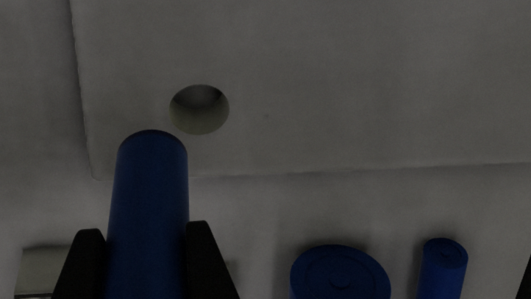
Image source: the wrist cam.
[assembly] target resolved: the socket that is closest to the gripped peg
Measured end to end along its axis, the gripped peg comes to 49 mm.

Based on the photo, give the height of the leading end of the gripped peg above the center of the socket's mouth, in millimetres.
34 mm
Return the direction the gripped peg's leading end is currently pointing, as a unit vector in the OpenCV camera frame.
[-0.01, -0.52, 0.86]
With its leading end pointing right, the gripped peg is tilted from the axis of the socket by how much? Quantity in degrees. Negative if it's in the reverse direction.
2
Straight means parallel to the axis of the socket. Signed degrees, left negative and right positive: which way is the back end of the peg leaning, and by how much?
-2°
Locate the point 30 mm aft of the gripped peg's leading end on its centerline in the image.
[147, 255]
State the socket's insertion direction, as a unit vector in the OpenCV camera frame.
[-0.05, -0.52, 0.85]
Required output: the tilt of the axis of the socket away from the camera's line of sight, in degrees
34°
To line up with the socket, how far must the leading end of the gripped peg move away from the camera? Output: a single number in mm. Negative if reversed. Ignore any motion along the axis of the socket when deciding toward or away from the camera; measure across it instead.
11
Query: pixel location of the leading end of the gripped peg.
[152, 157]
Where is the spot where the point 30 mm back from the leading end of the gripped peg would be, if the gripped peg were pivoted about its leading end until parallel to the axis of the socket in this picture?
[153, 256]
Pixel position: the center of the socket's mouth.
[199, 110]
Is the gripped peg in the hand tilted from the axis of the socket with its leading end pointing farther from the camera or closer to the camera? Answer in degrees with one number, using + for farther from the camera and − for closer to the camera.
0
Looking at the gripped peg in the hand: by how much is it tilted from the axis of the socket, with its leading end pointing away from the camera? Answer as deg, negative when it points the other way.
0
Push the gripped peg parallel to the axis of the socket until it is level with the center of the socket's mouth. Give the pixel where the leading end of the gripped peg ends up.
[151, 79]
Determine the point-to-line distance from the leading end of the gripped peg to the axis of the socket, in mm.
17 mm
